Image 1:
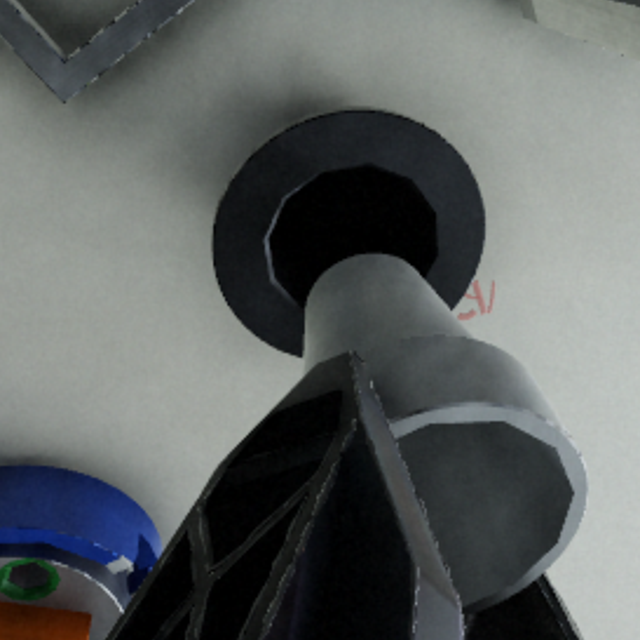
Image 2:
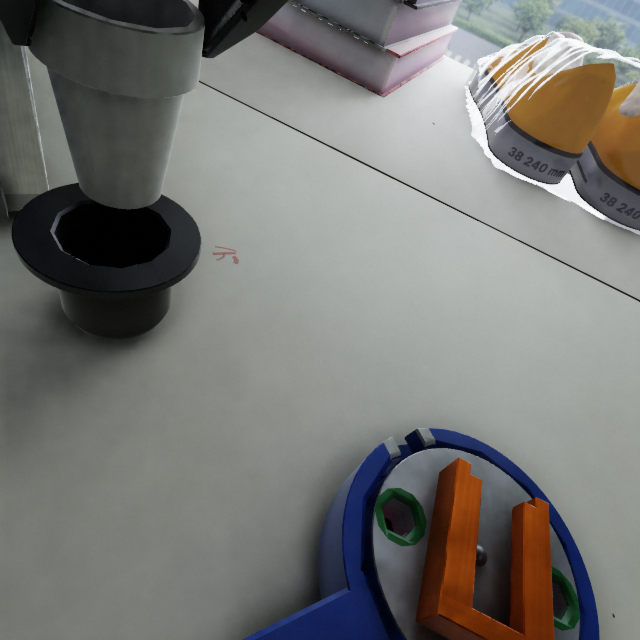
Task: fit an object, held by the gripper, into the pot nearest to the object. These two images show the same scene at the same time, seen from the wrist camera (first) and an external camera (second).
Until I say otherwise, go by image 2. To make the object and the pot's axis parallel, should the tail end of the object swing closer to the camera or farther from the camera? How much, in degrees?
1 degree farther

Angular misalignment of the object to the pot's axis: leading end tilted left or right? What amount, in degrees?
1 degree left

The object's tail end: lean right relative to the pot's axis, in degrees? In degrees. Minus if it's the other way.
+1

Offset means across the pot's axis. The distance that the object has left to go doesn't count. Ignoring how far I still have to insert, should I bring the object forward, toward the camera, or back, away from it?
I should bring it back.

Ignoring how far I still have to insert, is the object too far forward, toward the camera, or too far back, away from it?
It's too far forward.
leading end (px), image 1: (367, 307)
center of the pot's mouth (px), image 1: (353, 247)
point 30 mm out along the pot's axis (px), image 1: (391, 339)
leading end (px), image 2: (121, 186)
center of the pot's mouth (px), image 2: (114, 230)
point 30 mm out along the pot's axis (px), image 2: (108, 133)
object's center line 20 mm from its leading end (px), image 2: (120, 113)
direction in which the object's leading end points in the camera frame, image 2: [-0.32, 0.63, 0.71]
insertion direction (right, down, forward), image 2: [-0.30, 0.64, 0.71]
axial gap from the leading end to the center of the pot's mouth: 16.3 mm
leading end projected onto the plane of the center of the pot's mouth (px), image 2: (123, 233)
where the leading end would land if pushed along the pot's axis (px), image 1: (349, 262)

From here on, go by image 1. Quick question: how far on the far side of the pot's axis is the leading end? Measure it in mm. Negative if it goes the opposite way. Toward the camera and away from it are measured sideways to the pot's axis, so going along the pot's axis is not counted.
+2.4

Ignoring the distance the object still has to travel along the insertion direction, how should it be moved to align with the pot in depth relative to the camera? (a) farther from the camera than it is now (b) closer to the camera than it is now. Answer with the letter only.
b
